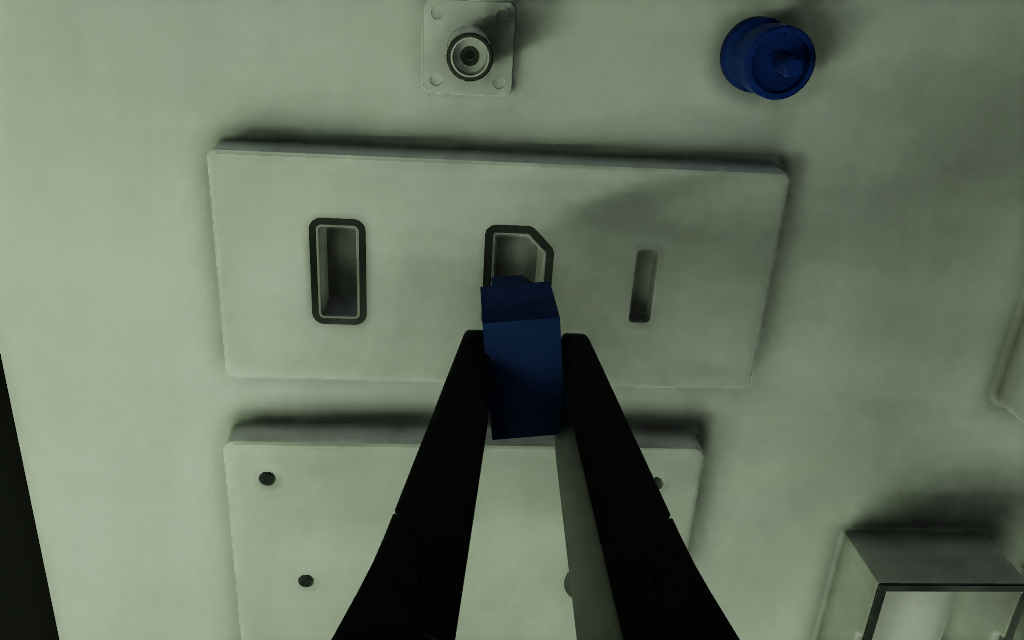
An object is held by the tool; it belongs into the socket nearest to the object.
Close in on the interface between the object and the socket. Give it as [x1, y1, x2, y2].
[370, 170, 590, 390]
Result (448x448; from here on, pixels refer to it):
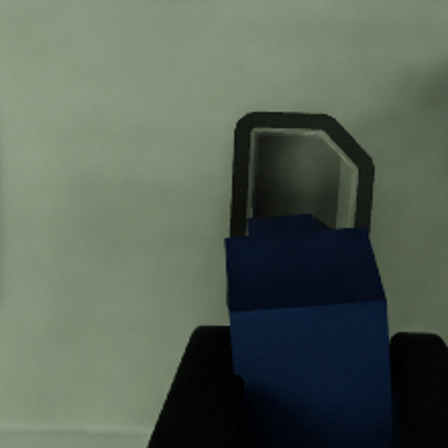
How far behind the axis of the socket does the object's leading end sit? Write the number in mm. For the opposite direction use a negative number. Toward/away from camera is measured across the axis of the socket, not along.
0
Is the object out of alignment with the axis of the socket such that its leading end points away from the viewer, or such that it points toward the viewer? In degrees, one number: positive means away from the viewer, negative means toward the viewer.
1
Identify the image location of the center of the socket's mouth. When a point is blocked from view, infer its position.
[300, 220]
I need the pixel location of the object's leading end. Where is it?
[296, 298]
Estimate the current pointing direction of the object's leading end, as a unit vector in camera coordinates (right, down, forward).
[-0.06, -0.40, 0.92]
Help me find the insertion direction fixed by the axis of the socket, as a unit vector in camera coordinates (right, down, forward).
[-0.06, -0.40, 0.91]
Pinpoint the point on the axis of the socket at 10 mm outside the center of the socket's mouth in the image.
[307, 257]
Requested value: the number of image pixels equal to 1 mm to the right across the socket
9.7
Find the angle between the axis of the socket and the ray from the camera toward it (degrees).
21°
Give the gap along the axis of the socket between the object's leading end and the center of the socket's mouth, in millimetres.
19 mm
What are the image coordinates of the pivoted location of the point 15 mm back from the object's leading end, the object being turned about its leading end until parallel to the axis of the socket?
[307, 369]
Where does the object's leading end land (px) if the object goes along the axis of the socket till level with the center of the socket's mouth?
[284, 224]
